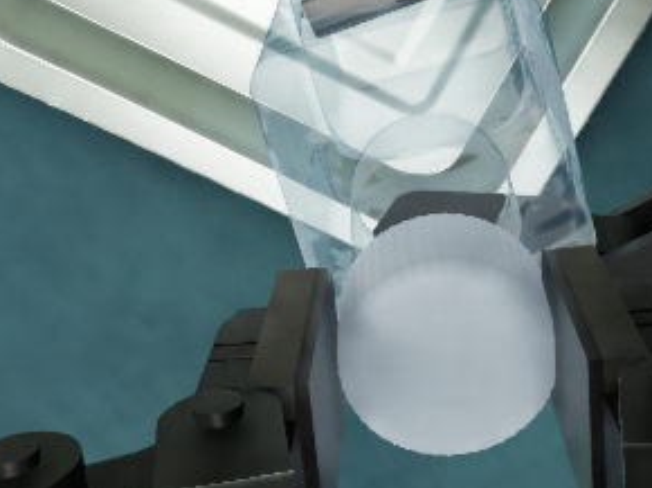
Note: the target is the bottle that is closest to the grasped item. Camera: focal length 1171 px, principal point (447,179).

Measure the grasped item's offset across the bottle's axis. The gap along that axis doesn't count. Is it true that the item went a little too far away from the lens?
Yes
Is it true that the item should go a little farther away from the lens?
No
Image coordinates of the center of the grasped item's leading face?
(443,308)
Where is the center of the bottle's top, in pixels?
(430,182)
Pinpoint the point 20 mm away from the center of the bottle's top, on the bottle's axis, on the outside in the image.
(436,234)
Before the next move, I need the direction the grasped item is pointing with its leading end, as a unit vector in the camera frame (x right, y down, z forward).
[-0.05, -0.37, 0.93]
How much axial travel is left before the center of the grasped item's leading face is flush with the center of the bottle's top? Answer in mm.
20.2 mm
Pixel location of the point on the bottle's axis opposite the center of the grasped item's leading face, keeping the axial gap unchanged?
(436,235)
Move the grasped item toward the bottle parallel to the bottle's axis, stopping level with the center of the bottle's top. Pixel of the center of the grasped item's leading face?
(436,248)
